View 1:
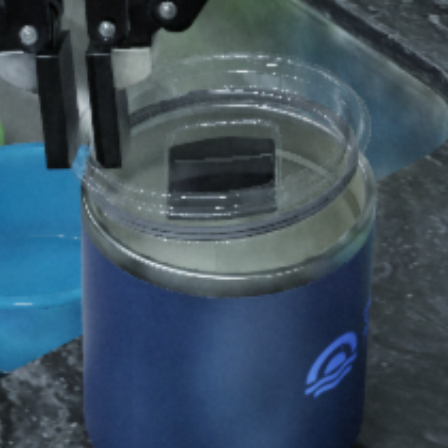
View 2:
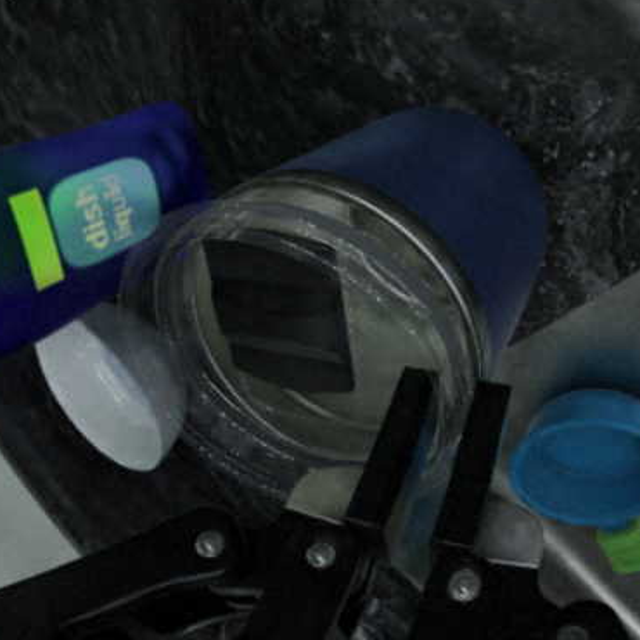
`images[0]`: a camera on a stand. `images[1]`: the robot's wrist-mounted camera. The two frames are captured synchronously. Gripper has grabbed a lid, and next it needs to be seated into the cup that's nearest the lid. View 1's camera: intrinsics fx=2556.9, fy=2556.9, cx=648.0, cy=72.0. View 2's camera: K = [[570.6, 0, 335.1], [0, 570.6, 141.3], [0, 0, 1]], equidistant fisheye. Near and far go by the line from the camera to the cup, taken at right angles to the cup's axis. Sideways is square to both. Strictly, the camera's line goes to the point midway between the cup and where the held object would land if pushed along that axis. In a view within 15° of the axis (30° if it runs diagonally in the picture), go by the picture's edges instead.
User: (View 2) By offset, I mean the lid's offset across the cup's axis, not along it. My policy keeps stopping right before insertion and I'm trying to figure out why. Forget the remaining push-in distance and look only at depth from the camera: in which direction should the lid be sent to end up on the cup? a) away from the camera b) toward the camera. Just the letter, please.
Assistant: a
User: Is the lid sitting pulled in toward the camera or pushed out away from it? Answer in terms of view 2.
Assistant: Pulled in toward the camera, 4 mm.
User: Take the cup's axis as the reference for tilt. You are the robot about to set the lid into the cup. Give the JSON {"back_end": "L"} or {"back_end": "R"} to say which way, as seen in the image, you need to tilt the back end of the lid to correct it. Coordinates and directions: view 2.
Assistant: {"back_end": "L"}
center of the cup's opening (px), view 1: (229, 183)
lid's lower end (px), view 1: (224, 173)
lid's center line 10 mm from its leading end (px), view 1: (221, 145)
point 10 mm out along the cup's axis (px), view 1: (230, 158)
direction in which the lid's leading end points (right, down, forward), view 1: [0.00, 0.86, 0.50]
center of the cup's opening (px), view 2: (312, 343)
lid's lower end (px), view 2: (303, 346)
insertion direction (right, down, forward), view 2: [0.48, -0.23, 0.85]
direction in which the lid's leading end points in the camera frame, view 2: [0.38, -0.32, 0.87]
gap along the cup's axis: 7 mm
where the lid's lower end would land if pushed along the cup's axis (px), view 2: (317, 333)
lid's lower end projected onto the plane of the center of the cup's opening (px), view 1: (224, 191)
